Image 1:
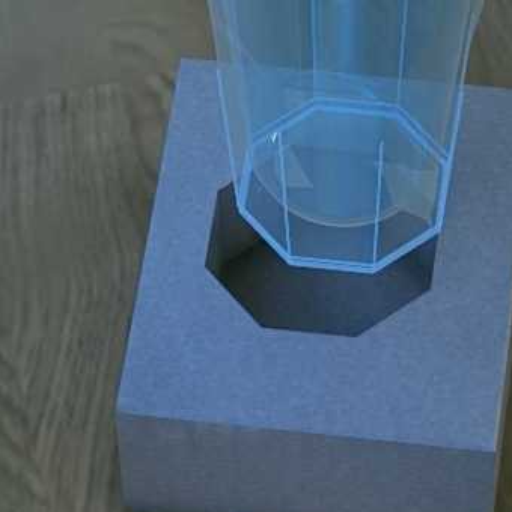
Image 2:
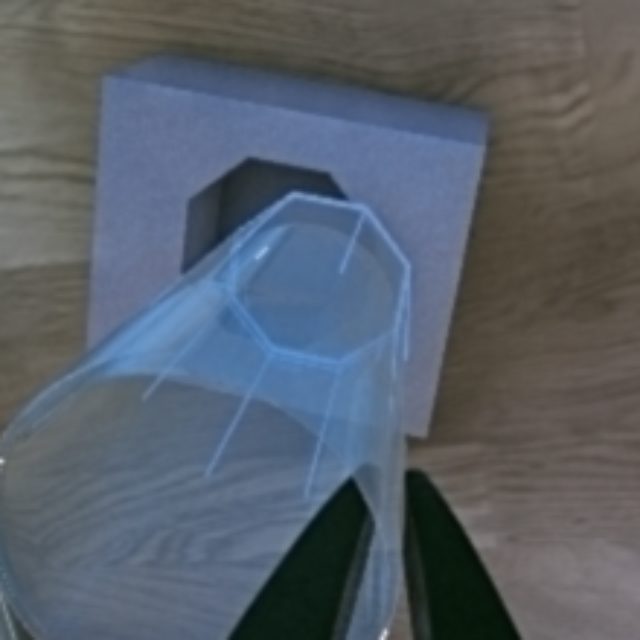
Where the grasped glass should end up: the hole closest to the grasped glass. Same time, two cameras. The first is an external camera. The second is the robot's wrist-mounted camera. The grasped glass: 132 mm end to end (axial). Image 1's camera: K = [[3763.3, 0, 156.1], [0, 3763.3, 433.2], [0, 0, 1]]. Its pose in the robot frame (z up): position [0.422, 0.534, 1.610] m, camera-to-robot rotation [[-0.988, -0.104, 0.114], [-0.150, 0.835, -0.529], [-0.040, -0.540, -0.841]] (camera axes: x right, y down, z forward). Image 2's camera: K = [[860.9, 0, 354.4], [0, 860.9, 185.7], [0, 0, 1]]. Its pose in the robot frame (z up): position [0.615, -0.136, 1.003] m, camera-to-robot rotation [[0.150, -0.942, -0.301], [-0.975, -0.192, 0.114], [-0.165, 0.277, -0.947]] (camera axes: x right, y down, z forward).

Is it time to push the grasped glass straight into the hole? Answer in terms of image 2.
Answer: No. Shift the grasped glass 15 mm to the left and 6 mm toward the top of the picture. Then guide it straight in.
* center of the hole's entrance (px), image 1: [323, 239]
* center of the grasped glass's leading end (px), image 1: [344, 190]
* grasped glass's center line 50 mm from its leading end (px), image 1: [345, 79]
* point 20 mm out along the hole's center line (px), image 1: [322, 197]
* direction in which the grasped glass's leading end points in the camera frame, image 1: [0.03, 0.55, 0.83]
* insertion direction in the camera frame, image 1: [0.04, 0.54, 0.84]
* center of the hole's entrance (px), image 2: [276, 255]
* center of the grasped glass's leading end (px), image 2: [318, 279]
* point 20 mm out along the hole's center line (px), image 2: [260, 278]
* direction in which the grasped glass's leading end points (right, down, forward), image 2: [0.15, -0.29, 0.95]
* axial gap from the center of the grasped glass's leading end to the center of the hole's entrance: 3 mm
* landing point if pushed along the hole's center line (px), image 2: [320, 276]
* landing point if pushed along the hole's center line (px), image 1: [344, 196]
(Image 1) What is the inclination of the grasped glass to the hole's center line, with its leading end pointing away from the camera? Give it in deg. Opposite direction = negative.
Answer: -1
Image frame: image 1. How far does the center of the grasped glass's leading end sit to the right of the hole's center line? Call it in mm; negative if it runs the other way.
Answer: +6
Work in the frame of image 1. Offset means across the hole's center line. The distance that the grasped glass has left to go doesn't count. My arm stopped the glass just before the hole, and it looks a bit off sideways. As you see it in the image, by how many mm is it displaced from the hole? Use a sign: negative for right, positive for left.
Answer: -6 mm
